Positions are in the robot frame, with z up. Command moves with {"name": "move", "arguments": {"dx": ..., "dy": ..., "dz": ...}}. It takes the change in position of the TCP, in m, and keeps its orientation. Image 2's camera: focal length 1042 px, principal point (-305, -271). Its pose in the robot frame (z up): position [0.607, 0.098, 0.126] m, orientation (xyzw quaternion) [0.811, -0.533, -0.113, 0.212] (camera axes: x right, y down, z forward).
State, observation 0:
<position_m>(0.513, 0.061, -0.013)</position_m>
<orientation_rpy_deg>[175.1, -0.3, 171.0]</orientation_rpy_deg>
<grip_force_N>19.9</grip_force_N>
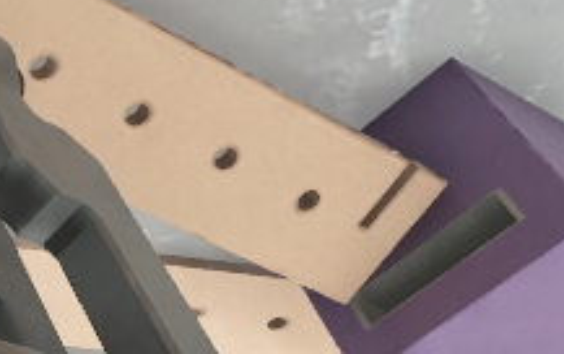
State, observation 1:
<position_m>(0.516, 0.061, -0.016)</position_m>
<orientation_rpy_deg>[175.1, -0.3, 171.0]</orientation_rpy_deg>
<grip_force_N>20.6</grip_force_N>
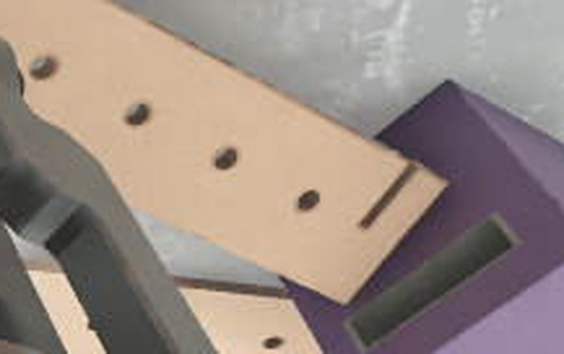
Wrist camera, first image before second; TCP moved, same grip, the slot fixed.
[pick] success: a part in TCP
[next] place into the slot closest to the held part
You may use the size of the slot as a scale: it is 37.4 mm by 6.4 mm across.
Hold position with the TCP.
{"name": "move", "arguments": {"dx": 0.000, "dy": 0.000, "dz": 0.000}}

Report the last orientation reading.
[175.1, -0.3, 171.0]

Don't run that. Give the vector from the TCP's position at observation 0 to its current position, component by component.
(0.003, 0.000, -0.003)

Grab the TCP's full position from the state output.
(0.516, 0.061, -0.016)
